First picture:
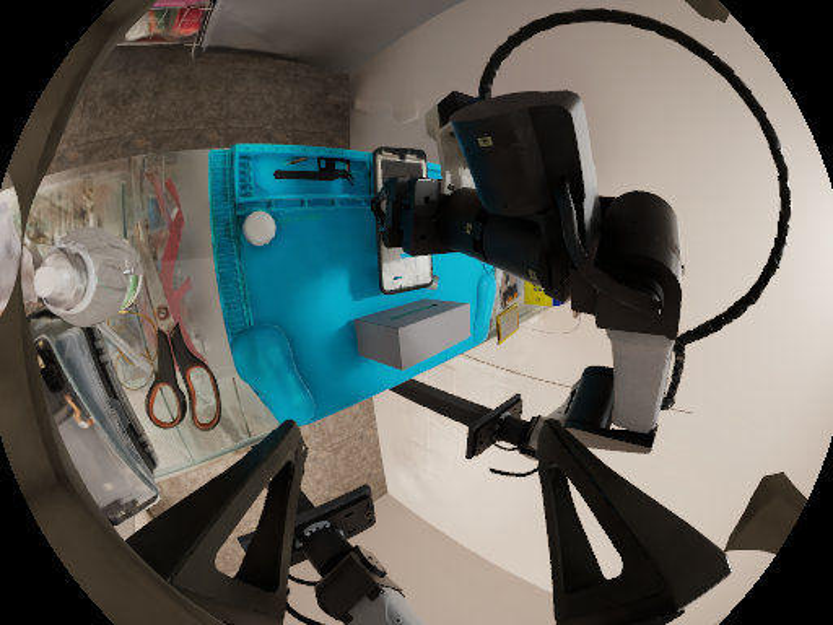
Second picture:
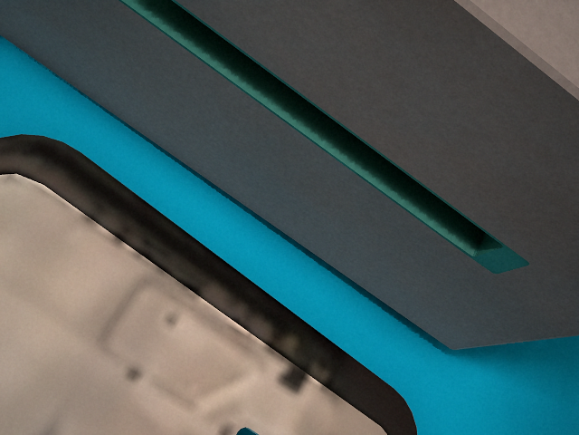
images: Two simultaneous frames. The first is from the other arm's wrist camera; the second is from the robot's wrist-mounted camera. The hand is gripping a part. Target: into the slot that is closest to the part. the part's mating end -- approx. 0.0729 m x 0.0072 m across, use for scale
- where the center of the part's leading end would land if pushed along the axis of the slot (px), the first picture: (409, 312)
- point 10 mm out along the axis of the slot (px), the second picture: (266, 163)
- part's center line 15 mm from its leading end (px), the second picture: (185, 380)
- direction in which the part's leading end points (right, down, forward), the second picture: [0.47, -0.78, 0.42]
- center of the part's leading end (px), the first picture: (408, 291)

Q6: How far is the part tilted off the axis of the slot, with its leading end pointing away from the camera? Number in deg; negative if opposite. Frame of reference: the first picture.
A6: +1
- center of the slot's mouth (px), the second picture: (299, 113)
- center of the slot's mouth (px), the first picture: (415, 311)

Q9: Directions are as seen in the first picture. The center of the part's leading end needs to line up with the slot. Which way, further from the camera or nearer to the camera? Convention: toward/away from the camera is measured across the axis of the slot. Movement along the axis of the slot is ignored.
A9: further

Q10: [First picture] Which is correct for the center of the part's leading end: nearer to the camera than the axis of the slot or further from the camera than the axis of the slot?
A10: nearer
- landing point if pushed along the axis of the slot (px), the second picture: (326, 149)
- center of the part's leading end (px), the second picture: (244, 283)
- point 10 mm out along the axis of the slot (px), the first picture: (415, 302)

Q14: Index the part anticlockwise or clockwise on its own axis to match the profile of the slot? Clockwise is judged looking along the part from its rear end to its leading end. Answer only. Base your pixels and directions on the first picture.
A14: anticlockwise

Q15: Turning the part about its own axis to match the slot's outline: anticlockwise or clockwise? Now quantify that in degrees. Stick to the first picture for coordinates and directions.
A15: 10 degrees anticlockwise

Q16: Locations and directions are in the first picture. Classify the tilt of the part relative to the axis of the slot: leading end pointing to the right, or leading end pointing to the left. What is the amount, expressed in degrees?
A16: 0 degrees
